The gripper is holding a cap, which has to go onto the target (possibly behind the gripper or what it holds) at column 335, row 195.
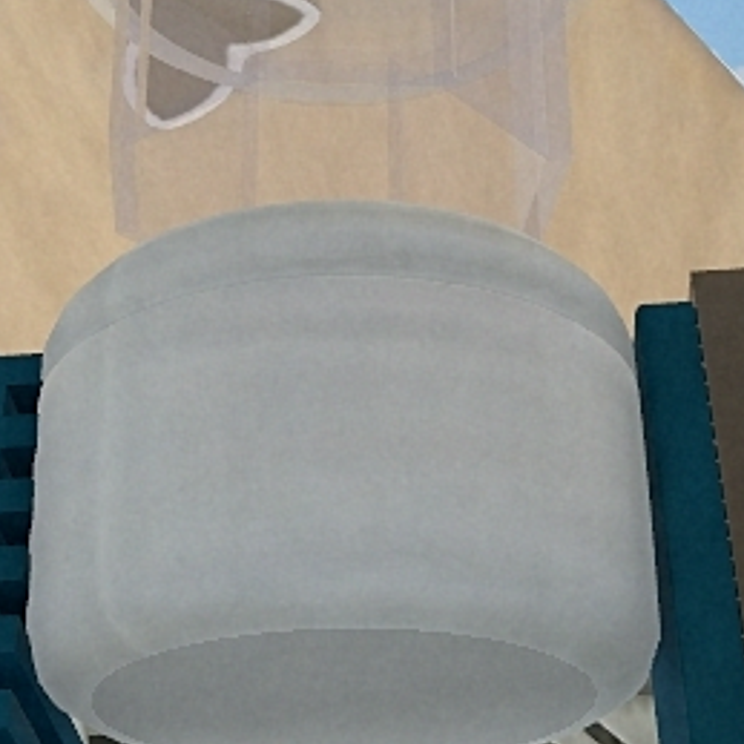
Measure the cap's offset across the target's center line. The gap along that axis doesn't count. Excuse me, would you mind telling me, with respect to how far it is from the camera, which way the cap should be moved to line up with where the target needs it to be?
Nearer the camera
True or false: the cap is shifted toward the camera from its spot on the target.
False
